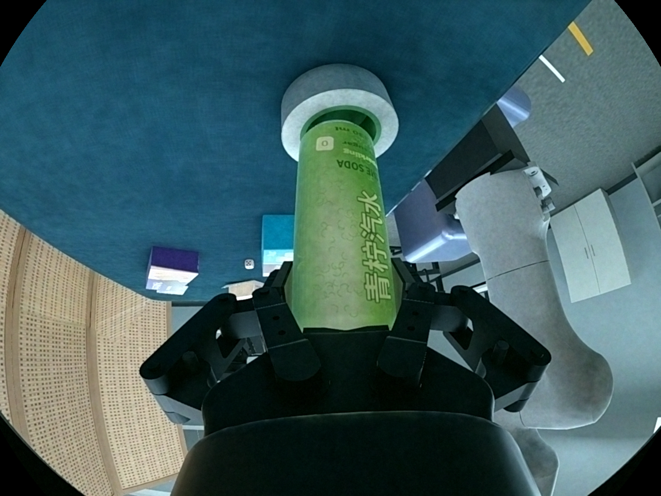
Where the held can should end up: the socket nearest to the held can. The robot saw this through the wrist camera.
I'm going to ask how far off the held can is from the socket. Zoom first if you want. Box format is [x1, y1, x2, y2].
[90, 60, 480, 450]
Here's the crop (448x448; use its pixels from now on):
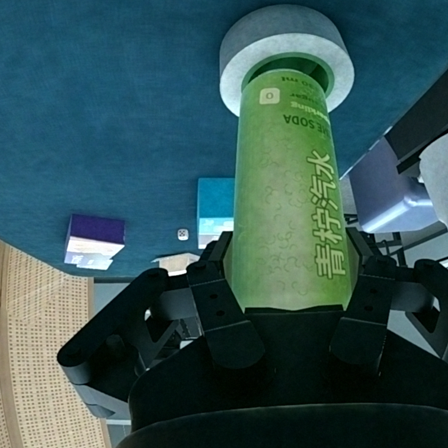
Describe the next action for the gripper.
Swing the held can's back end 5 degrees right and 6 degrees to the far side, pivoting on its leading end. Shift the held can 5.1 mm right and 2.9 mm to the far side. Then push it straight in.
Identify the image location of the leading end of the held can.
[282, 96]
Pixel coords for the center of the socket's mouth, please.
[288, 87]
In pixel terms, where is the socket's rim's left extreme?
[248, 95]
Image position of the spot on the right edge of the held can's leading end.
[319, 92]
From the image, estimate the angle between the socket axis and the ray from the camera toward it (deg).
47 degrees
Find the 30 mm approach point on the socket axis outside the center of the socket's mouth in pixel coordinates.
[294, 120]
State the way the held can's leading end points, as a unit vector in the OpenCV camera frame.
[-0.02, -0.91, 0.41]
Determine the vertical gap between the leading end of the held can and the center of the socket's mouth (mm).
10.0 mm
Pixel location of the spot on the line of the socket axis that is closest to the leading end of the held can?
[290, 97]
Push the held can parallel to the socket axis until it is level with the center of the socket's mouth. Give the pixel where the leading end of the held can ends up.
[280, 85]
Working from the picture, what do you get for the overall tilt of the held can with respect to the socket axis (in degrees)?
8 degrees
